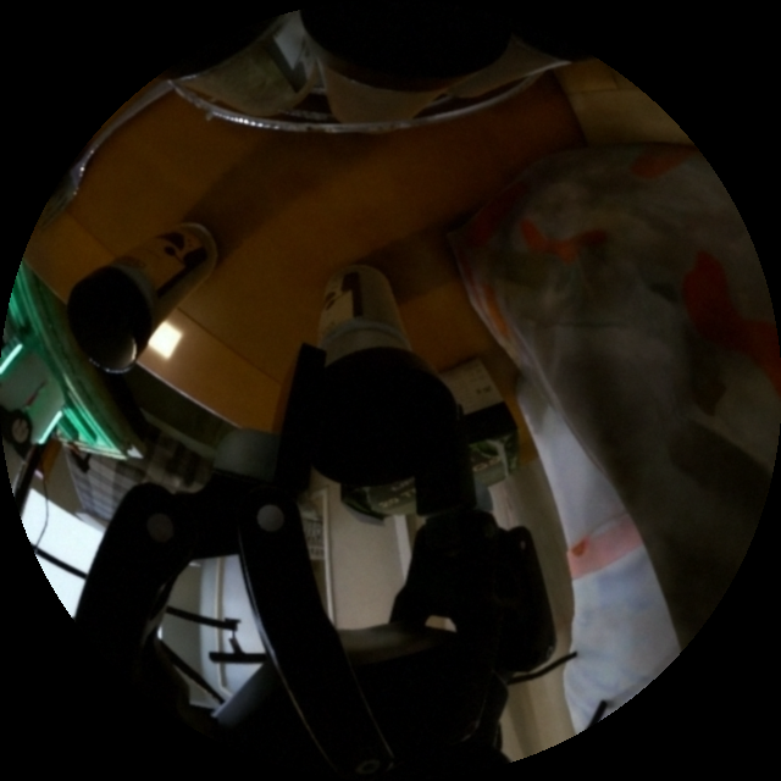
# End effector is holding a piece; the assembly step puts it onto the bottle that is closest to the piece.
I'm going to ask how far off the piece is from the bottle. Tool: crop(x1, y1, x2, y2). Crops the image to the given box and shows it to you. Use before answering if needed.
crop(210, 230, 540, 560)
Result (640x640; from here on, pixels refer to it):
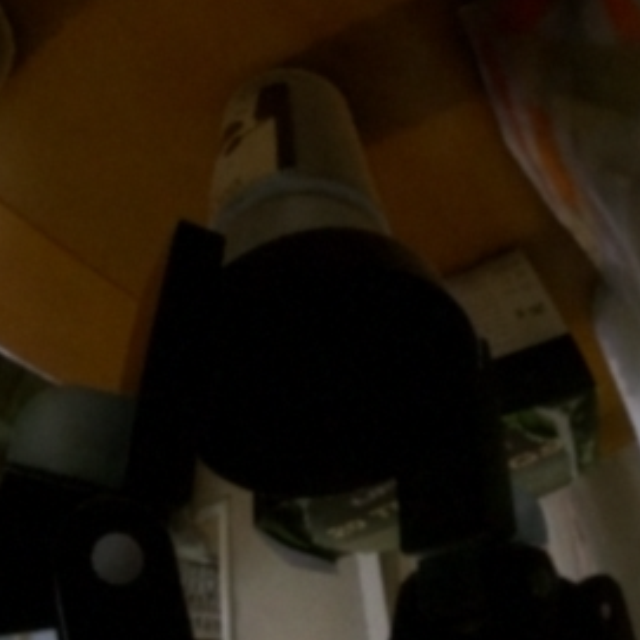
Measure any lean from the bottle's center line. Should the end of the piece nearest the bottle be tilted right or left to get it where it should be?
right
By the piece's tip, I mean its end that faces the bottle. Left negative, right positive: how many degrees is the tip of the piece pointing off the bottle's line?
-7°
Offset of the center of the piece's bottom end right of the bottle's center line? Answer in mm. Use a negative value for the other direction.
2
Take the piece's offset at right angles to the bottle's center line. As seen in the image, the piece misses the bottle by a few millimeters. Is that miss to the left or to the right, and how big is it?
To the right, 2 mm
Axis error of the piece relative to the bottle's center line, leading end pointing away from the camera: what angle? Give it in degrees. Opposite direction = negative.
9
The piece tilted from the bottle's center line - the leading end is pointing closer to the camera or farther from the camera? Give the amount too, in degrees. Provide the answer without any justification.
Farther, 9°
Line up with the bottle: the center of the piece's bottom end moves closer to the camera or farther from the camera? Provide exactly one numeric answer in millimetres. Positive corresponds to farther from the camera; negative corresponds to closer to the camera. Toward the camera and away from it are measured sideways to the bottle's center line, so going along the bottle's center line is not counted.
11
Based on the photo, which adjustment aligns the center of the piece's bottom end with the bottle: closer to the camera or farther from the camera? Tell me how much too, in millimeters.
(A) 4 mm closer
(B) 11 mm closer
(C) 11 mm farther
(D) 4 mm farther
C
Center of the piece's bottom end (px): [320, 354]
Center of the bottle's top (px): [299, 266]
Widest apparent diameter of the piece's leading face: 280 px
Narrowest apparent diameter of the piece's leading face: 215 px
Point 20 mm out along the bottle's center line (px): [306, 332]
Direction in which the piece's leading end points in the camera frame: [-0.25, -0.56, 0.79]
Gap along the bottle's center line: 35 mm
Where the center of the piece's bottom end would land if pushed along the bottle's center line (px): [304, 226]
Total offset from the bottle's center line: 11 mm
